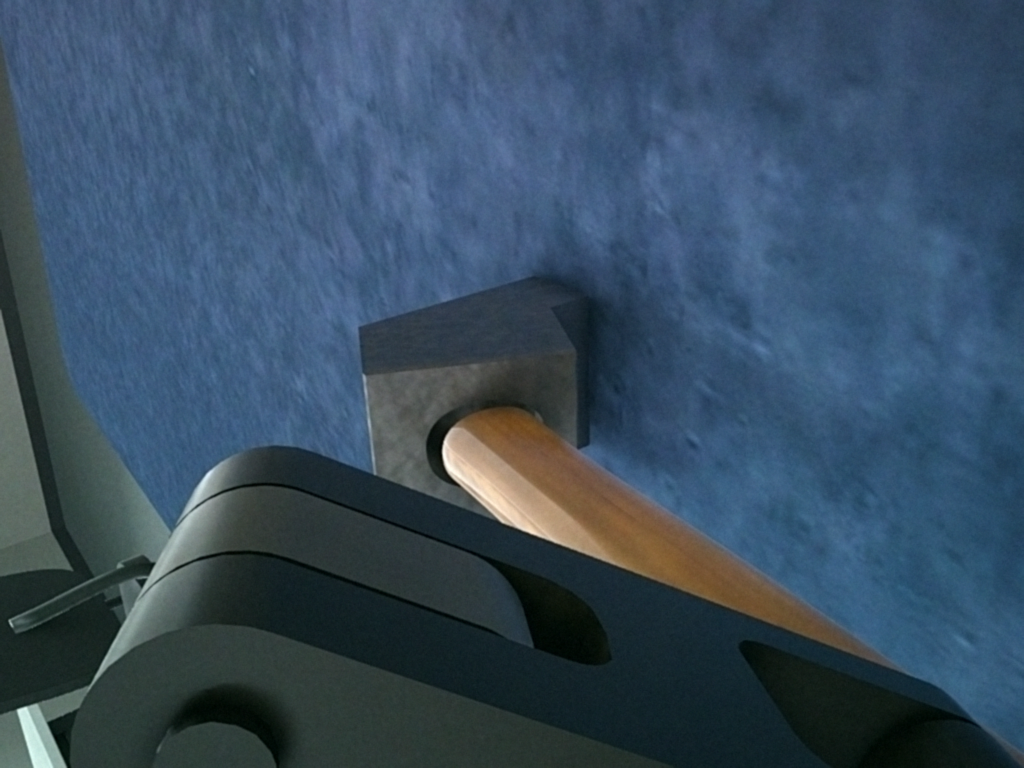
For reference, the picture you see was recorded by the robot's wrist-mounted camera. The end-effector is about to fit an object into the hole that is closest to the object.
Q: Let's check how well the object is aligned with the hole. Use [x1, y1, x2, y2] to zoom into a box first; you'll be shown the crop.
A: [300, 280, 740, 720]
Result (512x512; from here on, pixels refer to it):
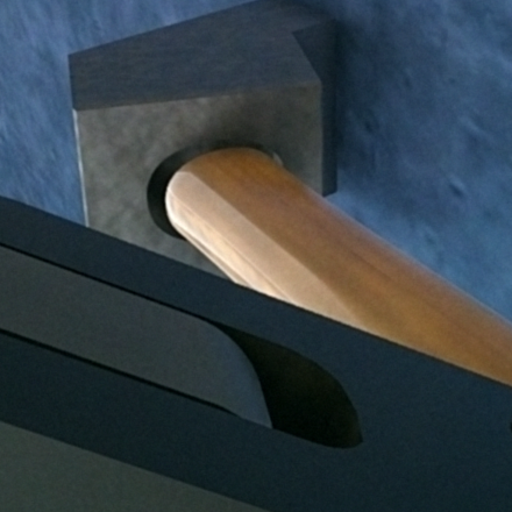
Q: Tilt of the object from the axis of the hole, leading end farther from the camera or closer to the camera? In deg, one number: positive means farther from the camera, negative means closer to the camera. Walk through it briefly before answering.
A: Leading end at x=222, y=191
50 mm back along its center line: x=310, y=265
If it were straight, that would be at x=263, y=315
The difference has a component of 27.6 px closer to the camera
At about 4.57 px/mm, that's 27.6 / 4.57 = 6.0 mm
Its tail end leans asin(6.0 / 50) = 7° that way, so its leading end points farther from the camera
So: 7
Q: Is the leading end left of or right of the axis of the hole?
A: Right
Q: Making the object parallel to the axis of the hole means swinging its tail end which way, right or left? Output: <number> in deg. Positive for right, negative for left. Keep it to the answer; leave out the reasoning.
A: -13
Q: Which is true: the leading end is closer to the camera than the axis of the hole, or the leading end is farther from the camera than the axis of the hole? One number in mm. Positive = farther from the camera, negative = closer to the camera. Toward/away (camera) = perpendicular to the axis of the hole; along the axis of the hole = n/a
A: -2.5
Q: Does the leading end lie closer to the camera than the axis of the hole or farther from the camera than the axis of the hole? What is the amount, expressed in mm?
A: Closer, 2.5 mm
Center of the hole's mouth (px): x=217, y=191
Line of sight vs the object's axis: 25°
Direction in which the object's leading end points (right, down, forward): [-0.34, -0.22, 0.91]
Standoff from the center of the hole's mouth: 5.3 mm
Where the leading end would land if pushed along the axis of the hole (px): x=218, y=180
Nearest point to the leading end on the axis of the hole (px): x=221, y=202
